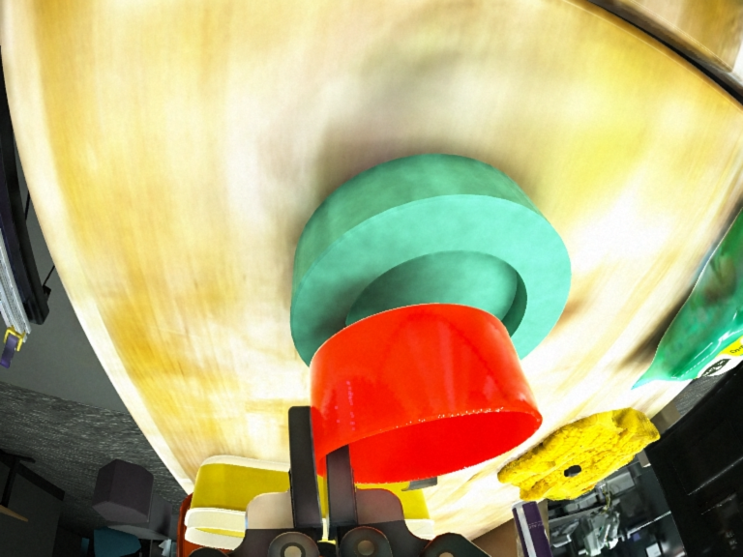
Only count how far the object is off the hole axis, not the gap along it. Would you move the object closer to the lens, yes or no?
No

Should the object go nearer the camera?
No

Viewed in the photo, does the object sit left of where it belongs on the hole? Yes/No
Yes

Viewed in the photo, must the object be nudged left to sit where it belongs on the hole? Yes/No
No

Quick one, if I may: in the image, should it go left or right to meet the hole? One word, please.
right

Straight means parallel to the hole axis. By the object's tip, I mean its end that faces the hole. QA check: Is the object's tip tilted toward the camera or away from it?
The tip is tilted 7° toward the camera.

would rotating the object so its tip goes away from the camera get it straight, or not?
yes

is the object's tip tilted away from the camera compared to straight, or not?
no
